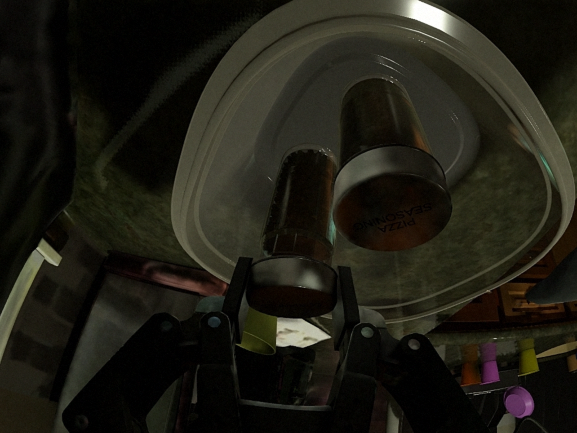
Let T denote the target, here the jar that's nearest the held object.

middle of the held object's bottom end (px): (292, 277)
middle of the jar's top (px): (293, 271)
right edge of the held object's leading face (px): (337, 281)
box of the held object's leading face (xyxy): [246, 253, 338, 295]
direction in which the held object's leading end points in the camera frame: [0.08, -0.77, 0.63]
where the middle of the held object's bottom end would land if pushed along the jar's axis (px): (293, 268)

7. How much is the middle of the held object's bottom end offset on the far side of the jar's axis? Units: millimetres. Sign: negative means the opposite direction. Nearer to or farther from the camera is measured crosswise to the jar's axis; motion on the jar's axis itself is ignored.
-3

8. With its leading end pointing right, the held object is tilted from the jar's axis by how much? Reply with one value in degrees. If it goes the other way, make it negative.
-5

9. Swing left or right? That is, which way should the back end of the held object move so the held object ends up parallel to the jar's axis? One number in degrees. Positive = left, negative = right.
5
